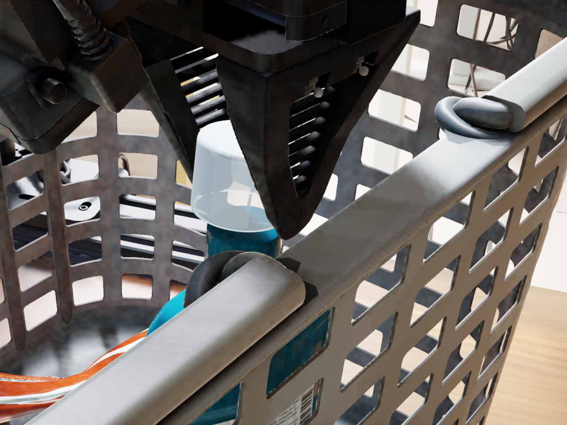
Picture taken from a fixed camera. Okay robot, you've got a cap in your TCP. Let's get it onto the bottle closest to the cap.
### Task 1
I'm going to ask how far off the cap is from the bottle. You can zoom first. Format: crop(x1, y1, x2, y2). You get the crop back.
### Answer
crop(190, 130, 350, 290)
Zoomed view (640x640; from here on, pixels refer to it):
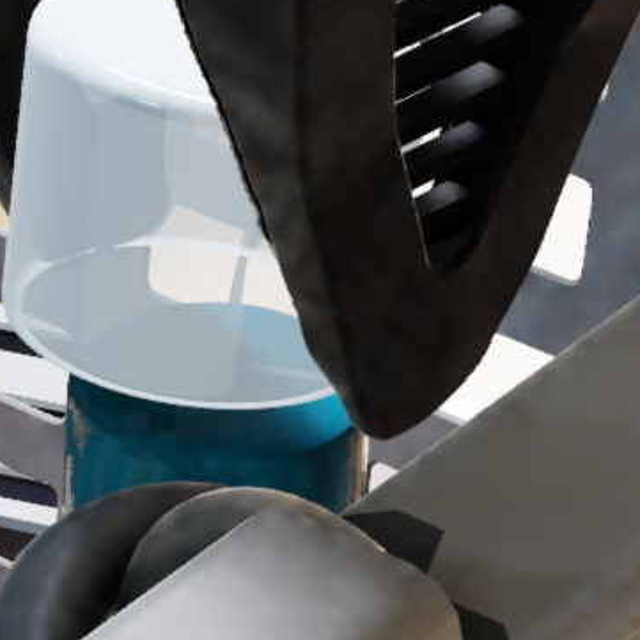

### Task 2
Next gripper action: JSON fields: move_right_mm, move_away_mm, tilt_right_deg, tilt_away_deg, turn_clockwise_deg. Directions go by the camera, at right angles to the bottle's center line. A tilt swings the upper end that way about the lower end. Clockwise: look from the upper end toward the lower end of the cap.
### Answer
{"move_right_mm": 2.3, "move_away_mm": 0.4, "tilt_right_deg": -5, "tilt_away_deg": -5, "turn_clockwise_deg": 0}

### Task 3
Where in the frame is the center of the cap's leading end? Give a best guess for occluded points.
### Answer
(194, 321)

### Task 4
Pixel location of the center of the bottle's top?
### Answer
(219, 370)

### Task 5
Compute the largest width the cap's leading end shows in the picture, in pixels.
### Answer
388

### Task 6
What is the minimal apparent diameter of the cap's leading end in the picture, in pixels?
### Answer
169

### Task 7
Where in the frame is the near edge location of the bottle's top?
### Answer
(216, 452)

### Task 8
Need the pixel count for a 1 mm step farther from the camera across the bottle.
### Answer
6.1

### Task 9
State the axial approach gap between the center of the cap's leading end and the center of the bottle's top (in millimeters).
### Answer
5.0

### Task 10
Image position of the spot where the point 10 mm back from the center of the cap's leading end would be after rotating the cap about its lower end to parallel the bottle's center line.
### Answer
(198, 219)

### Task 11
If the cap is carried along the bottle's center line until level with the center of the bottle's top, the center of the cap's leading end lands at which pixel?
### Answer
(192, 372)
